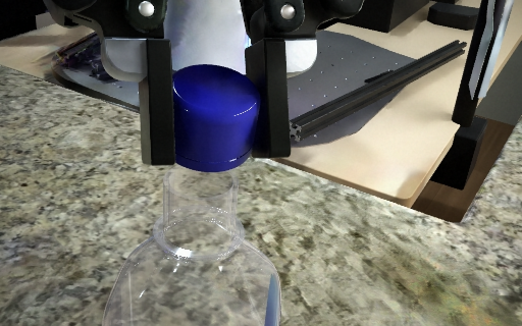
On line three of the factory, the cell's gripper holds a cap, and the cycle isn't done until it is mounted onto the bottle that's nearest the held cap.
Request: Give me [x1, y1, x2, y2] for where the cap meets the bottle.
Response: [80, 10, 280, 210]
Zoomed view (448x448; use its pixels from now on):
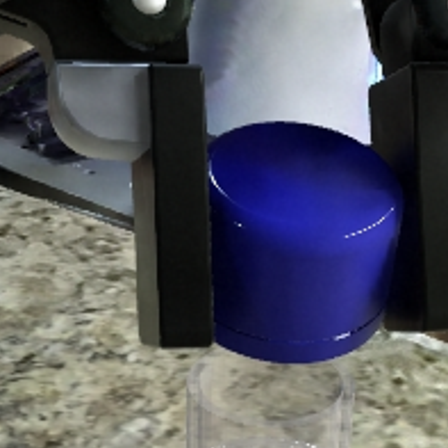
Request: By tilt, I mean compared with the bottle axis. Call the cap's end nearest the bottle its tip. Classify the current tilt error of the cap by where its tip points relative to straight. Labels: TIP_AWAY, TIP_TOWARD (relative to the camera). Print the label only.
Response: TIP_AWAY
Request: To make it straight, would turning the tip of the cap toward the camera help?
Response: Yes
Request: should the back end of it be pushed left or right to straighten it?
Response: left
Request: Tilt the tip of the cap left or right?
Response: Right
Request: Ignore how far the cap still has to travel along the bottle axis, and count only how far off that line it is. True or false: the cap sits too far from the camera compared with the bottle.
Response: True
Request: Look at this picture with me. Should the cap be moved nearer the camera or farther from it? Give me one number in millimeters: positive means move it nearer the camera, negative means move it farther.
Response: +5 mm
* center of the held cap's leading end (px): [282, 294]
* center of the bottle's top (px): [271, 381]
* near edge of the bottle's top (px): [269, 427]
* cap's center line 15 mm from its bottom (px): [293, 213]
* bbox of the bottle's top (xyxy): [187, 340, 355, 427]
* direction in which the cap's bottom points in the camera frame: [-0.16, 0.75, 0.64]
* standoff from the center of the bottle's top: 12 mm
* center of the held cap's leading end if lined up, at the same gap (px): [274, 309]
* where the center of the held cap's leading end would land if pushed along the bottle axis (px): [278, 366]
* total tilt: 12 degrees
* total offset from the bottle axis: 5 mm
